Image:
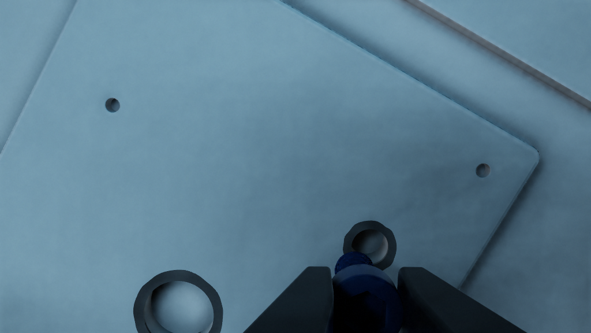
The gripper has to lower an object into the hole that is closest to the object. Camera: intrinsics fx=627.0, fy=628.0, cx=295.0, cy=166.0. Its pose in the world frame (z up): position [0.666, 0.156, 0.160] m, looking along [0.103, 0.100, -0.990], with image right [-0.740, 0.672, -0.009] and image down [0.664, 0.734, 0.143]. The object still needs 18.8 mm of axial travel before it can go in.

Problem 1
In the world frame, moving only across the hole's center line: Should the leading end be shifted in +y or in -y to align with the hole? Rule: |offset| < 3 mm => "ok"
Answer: +y
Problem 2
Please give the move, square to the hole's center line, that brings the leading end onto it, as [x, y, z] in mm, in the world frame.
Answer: [-3.7, 3.7, 0.0]
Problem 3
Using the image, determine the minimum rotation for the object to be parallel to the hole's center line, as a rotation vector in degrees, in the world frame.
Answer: [-4, 2, 0]
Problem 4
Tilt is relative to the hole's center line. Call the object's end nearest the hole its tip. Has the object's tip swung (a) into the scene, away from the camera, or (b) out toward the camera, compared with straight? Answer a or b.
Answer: a
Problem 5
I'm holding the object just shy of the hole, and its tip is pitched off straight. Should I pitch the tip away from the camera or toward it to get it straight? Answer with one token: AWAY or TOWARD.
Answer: TOWARD
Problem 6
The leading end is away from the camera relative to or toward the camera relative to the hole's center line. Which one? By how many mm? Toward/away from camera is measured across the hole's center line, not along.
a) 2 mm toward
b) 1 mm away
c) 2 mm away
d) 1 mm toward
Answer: a
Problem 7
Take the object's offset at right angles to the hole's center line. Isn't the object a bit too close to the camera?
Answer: Yes
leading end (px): (354, 270)
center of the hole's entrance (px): (369, 247)
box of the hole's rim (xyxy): [351, 229, 388, 264]
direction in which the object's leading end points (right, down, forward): [0.03, -0.07, 1.00]
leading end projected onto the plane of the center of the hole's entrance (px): (347, 246)
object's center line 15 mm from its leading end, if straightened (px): (361, 295)
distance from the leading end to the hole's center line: 5 mm
